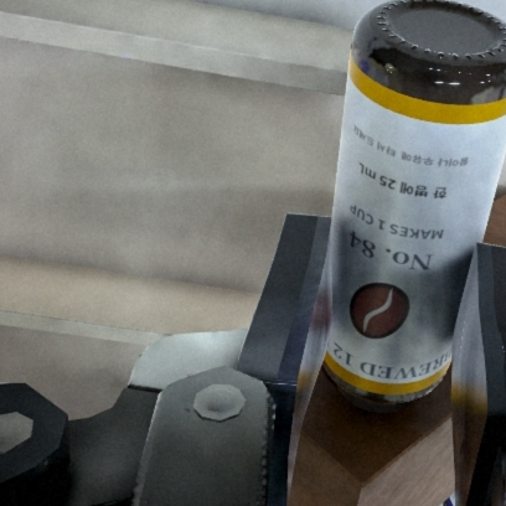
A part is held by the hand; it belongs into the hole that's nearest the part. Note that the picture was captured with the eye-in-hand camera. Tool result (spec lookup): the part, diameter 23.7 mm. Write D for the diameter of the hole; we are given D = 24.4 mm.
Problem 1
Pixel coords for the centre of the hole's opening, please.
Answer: (380, 356)
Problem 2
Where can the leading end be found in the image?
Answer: (379, 378)
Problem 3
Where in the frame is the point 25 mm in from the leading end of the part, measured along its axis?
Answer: (398, 276)
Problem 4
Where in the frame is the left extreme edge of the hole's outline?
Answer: (318, 342)
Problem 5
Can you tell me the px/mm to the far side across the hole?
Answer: 3.7
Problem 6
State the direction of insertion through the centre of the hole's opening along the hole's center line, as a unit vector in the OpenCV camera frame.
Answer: [-0.18, 0.79, 0.59]
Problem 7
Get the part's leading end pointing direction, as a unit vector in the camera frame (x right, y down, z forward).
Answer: [-0.15, 0.77, 0.62]
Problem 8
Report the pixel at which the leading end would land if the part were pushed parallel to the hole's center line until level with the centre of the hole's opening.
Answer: (377, 387)
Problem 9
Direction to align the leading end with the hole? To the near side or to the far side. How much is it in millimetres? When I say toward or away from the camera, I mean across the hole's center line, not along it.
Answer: 7.9 mm to the far side
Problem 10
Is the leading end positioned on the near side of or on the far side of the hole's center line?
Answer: near side
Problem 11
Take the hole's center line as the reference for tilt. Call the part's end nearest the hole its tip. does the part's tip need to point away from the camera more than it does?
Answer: no
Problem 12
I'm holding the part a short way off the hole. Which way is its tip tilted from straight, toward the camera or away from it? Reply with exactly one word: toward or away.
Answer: away
